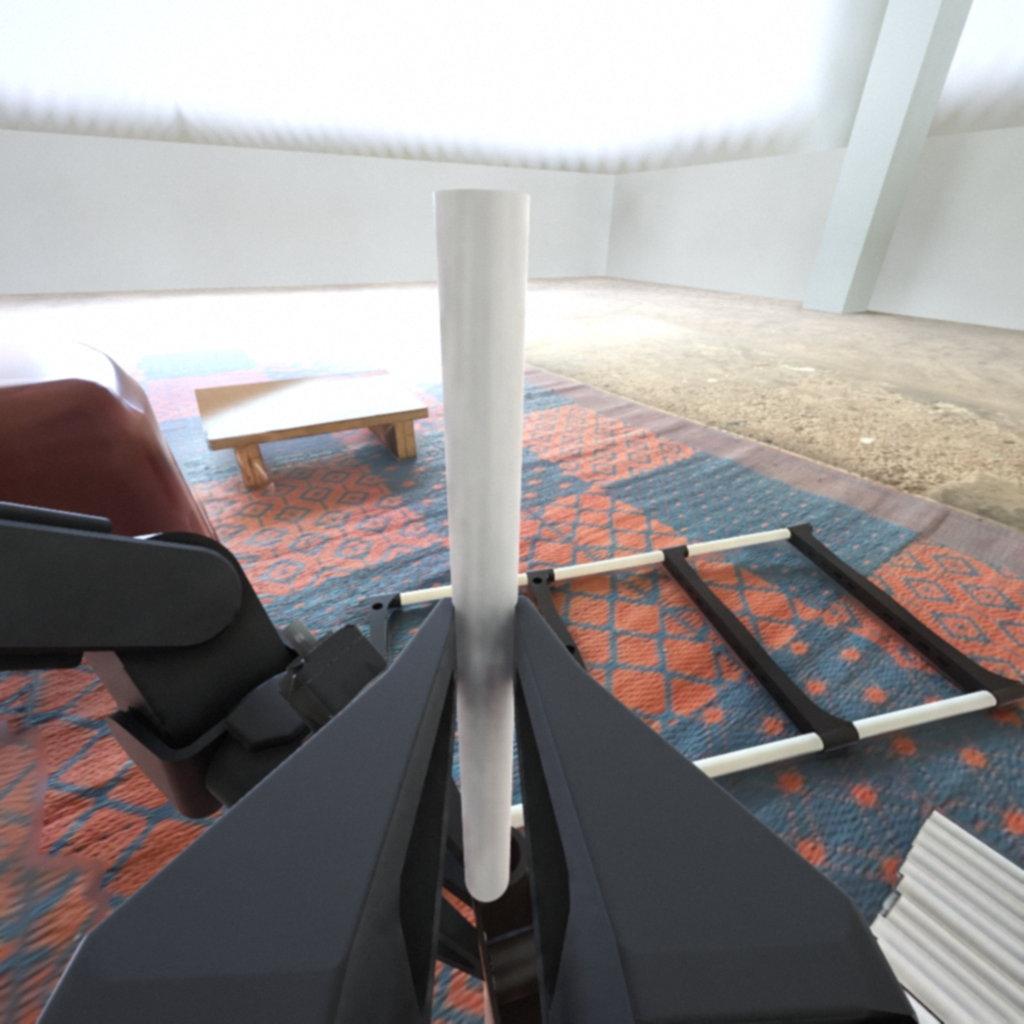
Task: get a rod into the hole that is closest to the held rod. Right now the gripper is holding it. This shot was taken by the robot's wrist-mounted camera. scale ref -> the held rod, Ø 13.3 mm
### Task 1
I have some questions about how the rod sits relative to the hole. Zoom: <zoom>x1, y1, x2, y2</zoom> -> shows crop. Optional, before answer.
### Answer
<zoom>300, 740, 530, 970</zoom>
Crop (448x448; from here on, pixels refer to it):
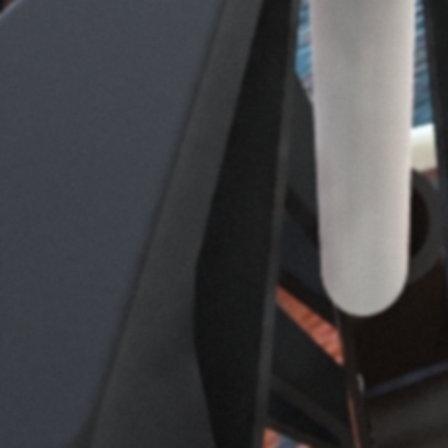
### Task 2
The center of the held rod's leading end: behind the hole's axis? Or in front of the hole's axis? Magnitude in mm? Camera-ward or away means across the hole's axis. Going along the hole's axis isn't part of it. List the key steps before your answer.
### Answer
Leading end at (364, 265), hole at (389, 221)
Gap along the axis ≈ 6.4 mm
Pushed straight in, it lands at (364, 285)
Its miss has a component of 63.6 px toward the viewer
Scale that way ≈ 6.8 px/mm
Offset = 63.6 / 6.8 = 9.4 mm
Final answer: 9.4 mm in front
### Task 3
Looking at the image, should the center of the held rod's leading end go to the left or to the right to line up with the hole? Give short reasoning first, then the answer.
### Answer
Leading end at (364, 265), hole at (389, 221)
Gap along the axis ≈ 6.4 mm
Pushed straight in, it lands at (364, 285)
Its miss has a component of 25.1 px to the left
Scale that way ≈ 6.08 px/mm
Offset = 25.1 / 6.08 = 4.1 mm
Final answer: right
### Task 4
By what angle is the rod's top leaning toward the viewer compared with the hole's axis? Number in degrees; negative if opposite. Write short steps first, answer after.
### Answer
If it were straight, the rod would be seen about 24° from end-on
It's seen about 26° from end-on
Its top leans 26 - 24 = 2° away from the viewer, so its leading end points toward the viewer
Final answer: -2
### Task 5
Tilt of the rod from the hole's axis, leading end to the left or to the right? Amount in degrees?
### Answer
0 degrees
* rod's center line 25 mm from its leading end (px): (363, 173)
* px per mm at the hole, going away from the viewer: 6.5
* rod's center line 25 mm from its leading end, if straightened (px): (362, 178)
